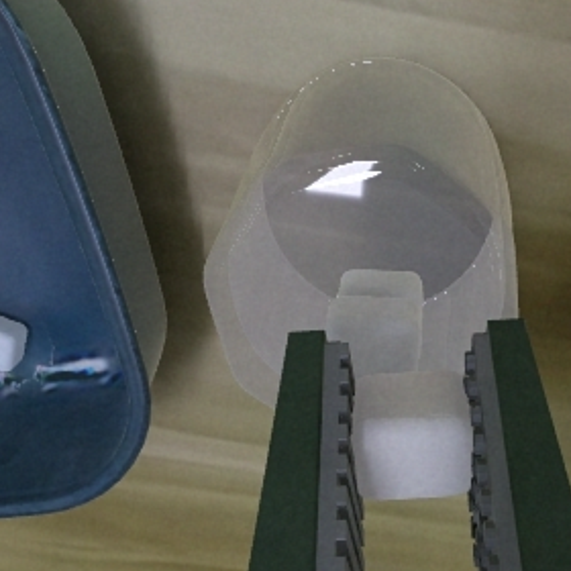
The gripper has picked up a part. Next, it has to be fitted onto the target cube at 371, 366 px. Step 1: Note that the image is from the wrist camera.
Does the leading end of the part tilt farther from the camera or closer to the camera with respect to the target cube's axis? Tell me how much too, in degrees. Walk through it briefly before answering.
Leading end at (410, 403)
10 mm back along its center line: (412, 440)
If it were straight, that would be at (410, 441)
The difference has a component of 1.2 px closer to the camera
At about 6.03 px/mm, that's 1.2 / 6.03 = 0.2 mm
Its rear end leans asin(0.2 / 10) = 1° that way, so its leading end points farther from the camera
Answer: farther, 1°

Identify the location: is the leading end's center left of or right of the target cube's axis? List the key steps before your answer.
Leading end at (410, 403), target cube at (371, 366)
Gap along the axis ≈ 15.9 mm
Pushed straight on, it lands at (410, 354)
Its miss has a component of 38.0 px right
Scale that way ≈ 5.87 px/mm
Offset = 38.0 / 5.87 = 6.5 mm
Answer: right

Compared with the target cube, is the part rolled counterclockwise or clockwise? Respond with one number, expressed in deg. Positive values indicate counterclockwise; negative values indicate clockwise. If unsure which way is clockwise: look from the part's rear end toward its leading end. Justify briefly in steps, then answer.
Across its leading end, its midline runs from (358, 407) to (462, 399)
Matched to the target cube, that would run from (357, 401) to (462, 405)
So it's rolled about 7° counterclockwise
Answer: +7

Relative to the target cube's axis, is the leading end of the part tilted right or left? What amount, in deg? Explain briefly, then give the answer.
Leading end at (410, 403)
10 mm back along its center line: (412, 440)
If it were straight, that would be at (410, 441)
The difference has a component of 1.5 px right
At about 7.33 px/mm, that's 1.5 / 7.33 = 0.2 mm
Its rear end leans asin(0.2 / 10) = 1° that way, so its leading end points left
Answer: left, 1°

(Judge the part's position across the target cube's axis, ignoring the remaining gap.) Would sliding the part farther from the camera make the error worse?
No

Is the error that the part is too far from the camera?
No

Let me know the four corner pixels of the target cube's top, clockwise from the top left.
(326, 323), (417, 327), (412, 406), (328, 402)

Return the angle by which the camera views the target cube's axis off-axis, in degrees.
28°

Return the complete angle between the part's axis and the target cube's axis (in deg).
2°
